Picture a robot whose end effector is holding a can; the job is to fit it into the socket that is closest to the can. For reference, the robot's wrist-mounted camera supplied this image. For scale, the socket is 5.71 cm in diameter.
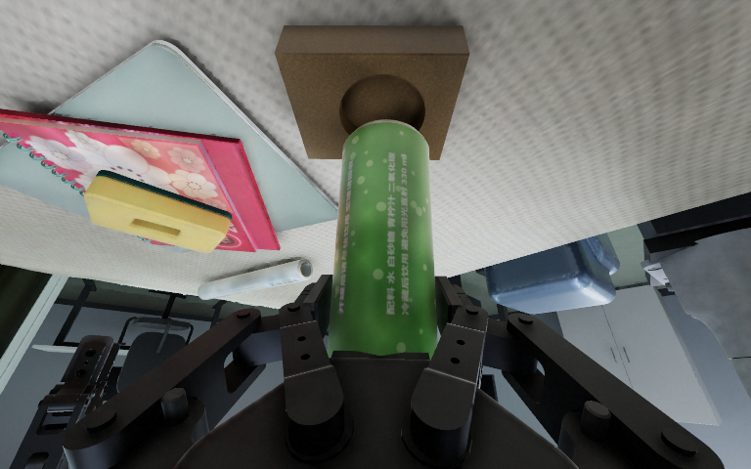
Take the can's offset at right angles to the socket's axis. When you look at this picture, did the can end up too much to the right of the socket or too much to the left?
right
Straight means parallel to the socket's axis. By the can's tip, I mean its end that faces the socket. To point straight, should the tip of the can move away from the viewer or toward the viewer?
away
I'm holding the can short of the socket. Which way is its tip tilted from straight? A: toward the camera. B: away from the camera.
A
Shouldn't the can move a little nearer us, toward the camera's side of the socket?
Yes
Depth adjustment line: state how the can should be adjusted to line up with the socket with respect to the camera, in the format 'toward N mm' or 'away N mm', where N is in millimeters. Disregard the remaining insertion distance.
toward 7.7 mm
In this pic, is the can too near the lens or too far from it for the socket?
Too far
